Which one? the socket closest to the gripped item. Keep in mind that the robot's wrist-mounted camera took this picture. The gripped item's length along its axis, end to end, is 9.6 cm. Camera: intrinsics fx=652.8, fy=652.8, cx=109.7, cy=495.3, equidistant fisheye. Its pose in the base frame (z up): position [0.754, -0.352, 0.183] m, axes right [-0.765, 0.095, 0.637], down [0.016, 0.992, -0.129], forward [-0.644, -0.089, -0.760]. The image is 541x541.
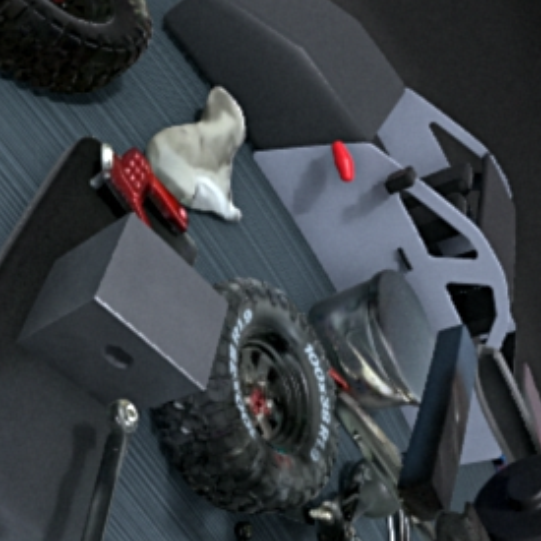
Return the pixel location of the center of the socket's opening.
x=117, y=357
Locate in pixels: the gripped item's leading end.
x=124, y=403
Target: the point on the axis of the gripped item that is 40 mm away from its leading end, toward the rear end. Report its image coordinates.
x=96, y=527
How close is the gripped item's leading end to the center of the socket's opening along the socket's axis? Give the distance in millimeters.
15.8 mm
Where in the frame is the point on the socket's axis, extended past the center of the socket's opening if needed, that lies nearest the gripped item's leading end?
x=102, y=399
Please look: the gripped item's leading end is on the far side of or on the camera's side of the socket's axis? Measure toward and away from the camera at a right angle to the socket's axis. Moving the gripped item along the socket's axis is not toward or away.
camera's side
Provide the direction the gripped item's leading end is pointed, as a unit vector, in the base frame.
[-0.48, -0.87, -0.14]
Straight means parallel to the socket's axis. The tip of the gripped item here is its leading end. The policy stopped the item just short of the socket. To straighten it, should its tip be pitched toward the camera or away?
Its tip should be pitched toward the camera.
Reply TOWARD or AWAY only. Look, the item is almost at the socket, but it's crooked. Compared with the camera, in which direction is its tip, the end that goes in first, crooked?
AWAY
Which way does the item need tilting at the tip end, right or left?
Right
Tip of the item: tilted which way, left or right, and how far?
4° to the left
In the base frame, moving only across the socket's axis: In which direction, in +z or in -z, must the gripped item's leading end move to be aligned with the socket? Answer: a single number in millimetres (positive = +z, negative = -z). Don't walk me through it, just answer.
-5.2
